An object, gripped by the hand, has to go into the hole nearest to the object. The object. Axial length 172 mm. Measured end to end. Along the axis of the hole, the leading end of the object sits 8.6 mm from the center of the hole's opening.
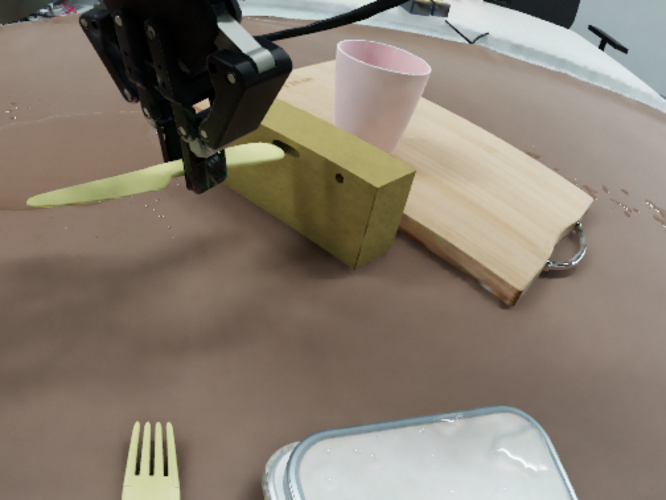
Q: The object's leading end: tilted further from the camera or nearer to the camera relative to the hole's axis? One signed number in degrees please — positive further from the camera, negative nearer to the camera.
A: 6
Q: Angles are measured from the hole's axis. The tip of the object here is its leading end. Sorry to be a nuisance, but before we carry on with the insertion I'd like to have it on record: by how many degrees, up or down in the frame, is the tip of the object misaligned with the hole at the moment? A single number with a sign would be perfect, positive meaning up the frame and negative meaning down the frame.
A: -8°
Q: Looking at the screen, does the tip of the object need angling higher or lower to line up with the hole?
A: Higher
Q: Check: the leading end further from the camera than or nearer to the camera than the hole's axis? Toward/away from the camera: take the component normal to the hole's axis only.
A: Nearer
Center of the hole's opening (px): [285, 148]
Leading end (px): [278, 149]
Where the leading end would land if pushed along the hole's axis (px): [288, 146]
